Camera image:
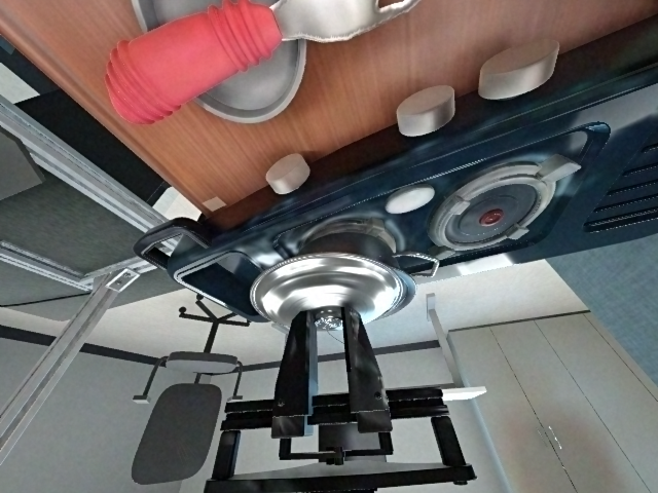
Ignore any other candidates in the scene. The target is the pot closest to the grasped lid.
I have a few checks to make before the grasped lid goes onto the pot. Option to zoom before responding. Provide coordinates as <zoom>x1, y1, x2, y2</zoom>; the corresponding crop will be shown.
<zoom>100, 60, 490, 450</zoom>
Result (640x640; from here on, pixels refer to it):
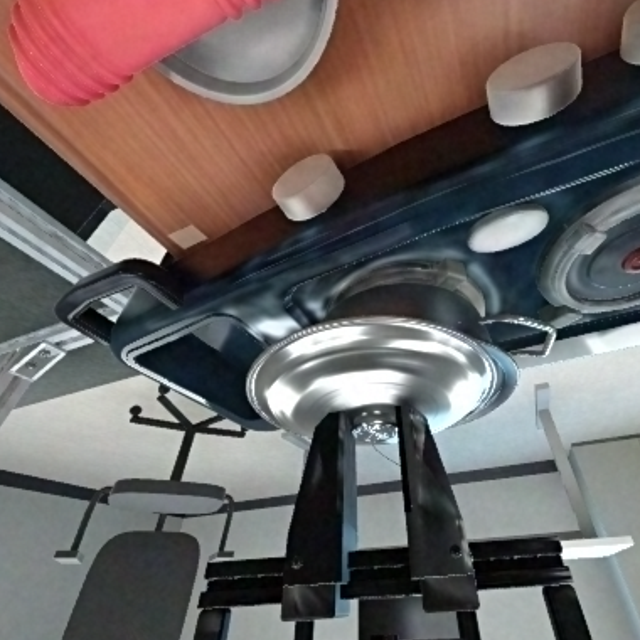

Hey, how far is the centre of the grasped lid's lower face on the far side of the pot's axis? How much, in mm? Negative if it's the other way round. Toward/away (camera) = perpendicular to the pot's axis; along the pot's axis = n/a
-19.9

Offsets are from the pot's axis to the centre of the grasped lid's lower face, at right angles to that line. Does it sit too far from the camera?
No.

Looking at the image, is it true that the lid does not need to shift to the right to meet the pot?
No

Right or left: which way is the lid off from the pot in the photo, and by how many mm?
Left, 13.5 mm

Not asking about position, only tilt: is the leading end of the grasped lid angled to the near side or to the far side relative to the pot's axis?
Far side

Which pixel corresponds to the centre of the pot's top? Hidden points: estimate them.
(405, 396)

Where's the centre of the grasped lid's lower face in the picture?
(372, 391)

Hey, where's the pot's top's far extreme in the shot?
(404, 435)

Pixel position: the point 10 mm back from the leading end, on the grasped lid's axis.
(373, 415)

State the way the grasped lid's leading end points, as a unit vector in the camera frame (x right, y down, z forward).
[-0.05, -0.73, 0.68]

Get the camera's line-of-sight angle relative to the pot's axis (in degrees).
65

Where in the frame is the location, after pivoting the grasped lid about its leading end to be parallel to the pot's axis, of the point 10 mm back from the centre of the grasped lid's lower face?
(373, 415)

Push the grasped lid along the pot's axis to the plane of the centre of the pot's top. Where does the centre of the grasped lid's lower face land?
(372, 377)

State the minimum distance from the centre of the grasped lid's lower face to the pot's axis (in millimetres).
24.1

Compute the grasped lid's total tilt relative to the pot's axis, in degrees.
3
